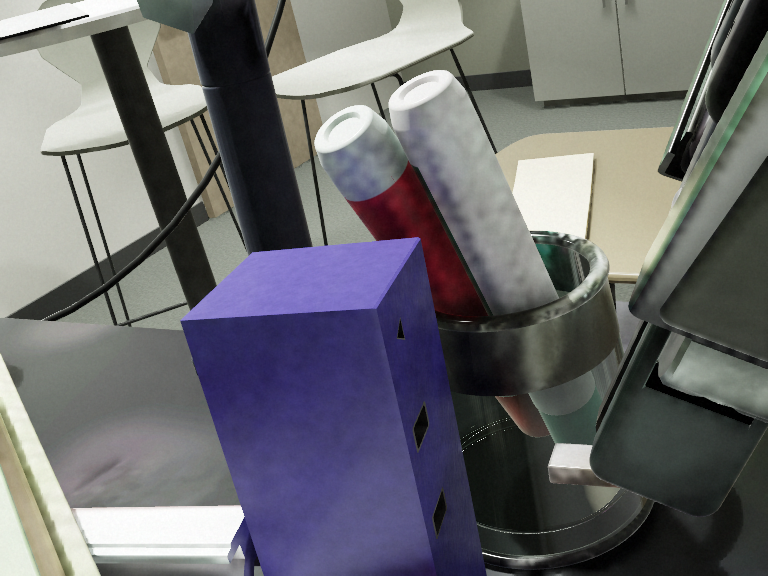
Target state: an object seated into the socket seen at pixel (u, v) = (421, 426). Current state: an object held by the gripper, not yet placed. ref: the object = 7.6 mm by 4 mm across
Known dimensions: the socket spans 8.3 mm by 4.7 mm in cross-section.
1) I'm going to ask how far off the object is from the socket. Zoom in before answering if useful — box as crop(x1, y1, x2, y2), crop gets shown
crop(370, 330, 600, 560)
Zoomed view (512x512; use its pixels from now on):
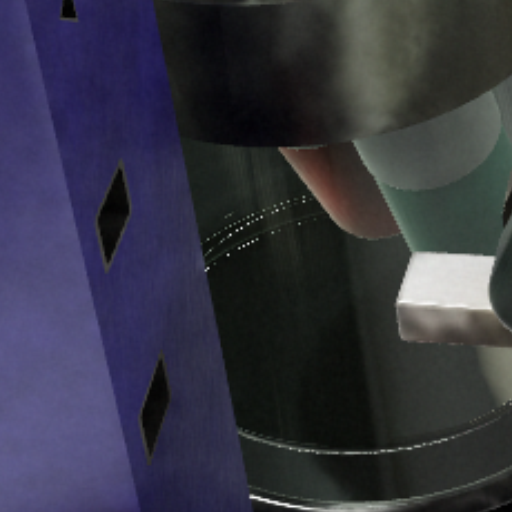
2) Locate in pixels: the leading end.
[405, 295]
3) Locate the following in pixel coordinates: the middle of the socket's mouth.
[114, 214]
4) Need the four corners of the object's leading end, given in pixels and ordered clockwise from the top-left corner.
[411, 248], [416, 287], [399, 342], [393, 303]
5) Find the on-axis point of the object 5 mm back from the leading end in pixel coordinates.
[466, 299]
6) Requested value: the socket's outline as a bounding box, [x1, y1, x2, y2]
[97, 164, 130, 266]
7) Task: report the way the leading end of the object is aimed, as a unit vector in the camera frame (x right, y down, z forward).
[-0.92, 0.02, 0.40]
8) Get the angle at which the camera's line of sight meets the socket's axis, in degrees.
73
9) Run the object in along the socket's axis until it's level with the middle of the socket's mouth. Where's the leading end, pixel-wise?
[137, 294]
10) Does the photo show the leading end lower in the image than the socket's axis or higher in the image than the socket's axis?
lower
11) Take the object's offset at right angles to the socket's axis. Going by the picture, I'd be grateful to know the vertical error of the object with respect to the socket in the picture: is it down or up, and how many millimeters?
Down, 7 mm
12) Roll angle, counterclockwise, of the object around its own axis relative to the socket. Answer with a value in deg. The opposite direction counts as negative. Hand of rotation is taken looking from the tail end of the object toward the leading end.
0
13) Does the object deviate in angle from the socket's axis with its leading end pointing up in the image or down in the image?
up
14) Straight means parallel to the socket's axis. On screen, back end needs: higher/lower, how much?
Higher, 4°
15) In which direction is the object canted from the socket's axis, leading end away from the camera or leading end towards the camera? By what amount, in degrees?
4 degrees away
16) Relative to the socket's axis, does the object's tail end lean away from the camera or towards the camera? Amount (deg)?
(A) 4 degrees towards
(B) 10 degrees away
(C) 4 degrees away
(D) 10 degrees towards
A
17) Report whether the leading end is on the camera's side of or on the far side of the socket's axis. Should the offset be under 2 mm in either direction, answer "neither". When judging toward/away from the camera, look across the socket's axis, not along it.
far side
